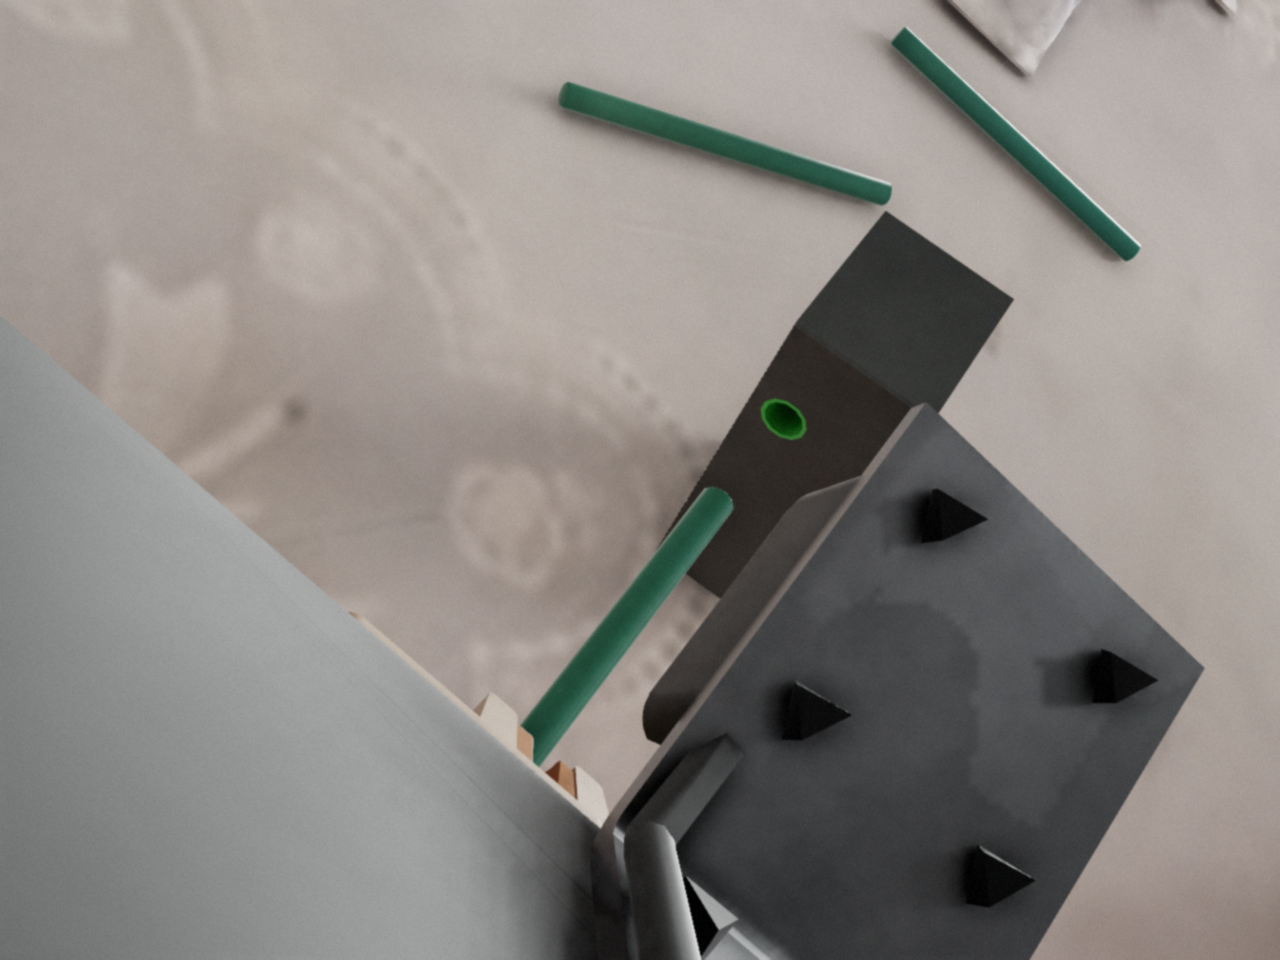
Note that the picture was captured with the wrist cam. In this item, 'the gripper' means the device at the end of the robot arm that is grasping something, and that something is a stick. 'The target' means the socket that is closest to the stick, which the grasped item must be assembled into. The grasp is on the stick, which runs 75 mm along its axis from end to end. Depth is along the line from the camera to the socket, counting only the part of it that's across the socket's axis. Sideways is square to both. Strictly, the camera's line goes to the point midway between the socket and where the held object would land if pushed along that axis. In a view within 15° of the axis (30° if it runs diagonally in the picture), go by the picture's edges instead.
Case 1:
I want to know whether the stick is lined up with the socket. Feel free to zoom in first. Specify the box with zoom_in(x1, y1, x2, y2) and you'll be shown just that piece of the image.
zoom_in(610, 370, 890, 650)
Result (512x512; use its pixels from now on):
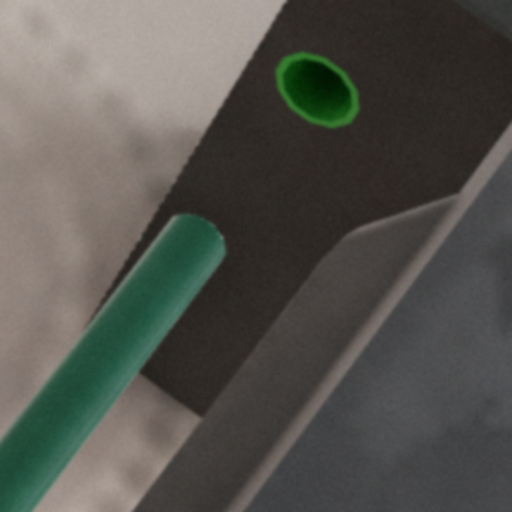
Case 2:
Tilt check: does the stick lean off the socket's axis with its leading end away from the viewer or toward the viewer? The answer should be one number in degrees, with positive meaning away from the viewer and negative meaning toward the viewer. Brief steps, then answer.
Leading end at (199, 235)
20 mm back along its center line: (64, 411)
If it were straight, that would be at (65, 410)
The difference has a component of 1.8 px away from the viewer
At about 7.6 px/mm, that's 1.8 / 7.6 = 0.2 mm
Its back end leans asin(0.2 / 20) = 1° that way, so its leading end points toward the viewer
Answer: -1
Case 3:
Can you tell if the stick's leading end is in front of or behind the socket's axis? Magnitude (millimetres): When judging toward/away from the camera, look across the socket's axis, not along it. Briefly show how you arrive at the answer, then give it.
Leading end at (199, 235), socket at (317, 90)
Gap along the axis ≈ 16.9 mm
Pushed straight in, it lands at (301, 103)
Its miss has a component of 20.0 px away from the viewer
Scale that way ≈ 8.33 px/mm
Offset = 20.0 / 8.33 = 2.4 mm
Answer: behind, 2.4 mm
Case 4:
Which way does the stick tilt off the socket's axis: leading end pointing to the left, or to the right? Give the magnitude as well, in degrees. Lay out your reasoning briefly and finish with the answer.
Leading end at (199, 235)
20 mm back along its center line: (64, 411)
If it were straight, that would be at (65, 410)
The difference has a component of 0.1 px to the left
At about 13.9 px/mm, that's 0.1 / 13.9 = 0.0 mm
Its back end leans asin(0.0 / 20) = 0° that way
Answer: 0°
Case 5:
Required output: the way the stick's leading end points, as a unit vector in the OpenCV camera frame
[0.52, -0.63, 0.58]
